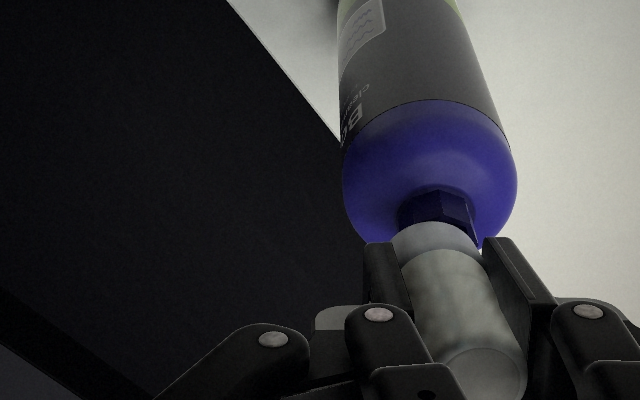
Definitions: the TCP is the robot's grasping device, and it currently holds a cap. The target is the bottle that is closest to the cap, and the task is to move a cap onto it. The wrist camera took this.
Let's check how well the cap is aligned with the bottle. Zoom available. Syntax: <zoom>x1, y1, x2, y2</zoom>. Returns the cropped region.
<zoom>200, 60, 540, 400</zoom>
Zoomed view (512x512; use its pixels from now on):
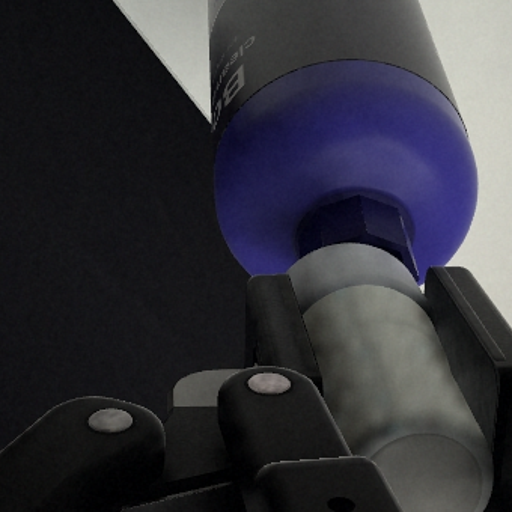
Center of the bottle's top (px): x=361, y=278
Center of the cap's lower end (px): x=344, y=313
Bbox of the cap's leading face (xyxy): [268, 242, 420, 382]
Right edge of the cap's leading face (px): x=420, y=298
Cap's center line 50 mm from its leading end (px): x=417, y=482
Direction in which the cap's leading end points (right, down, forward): [-0.03, -0.32, 0.95]
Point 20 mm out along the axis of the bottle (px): x=377, y=361
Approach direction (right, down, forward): [0.01, -0.60, 0.80]
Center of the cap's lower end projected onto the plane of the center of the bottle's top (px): x=337, y=272
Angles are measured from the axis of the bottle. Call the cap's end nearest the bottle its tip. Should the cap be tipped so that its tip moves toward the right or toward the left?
Its tip should move toward the right.
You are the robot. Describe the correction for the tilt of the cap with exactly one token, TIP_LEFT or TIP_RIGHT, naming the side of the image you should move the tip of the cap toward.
TIP_RIGHT
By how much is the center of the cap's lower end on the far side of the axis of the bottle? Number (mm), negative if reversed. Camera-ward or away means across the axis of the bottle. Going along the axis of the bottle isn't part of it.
-2
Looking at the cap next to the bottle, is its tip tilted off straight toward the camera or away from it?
Its tip is tilted off away from the camera.
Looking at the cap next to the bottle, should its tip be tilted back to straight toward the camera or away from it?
Its tip should be tilted back toward the camera.
